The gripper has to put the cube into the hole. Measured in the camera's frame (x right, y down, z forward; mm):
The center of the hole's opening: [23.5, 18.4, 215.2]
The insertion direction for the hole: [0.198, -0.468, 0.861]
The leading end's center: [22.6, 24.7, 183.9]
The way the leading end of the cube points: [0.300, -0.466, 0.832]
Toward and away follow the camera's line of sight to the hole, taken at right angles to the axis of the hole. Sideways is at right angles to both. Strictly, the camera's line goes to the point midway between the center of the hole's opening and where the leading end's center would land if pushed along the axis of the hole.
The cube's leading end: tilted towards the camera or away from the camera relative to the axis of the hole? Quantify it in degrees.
Towards, 1°
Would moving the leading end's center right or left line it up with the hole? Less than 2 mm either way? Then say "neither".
Left
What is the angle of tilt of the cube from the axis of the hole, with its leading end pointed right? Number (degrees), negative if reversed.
+6
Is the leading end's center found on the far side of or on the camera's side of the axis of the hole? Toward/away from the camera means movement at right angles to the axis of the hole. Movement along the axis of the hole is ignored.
Camera's side
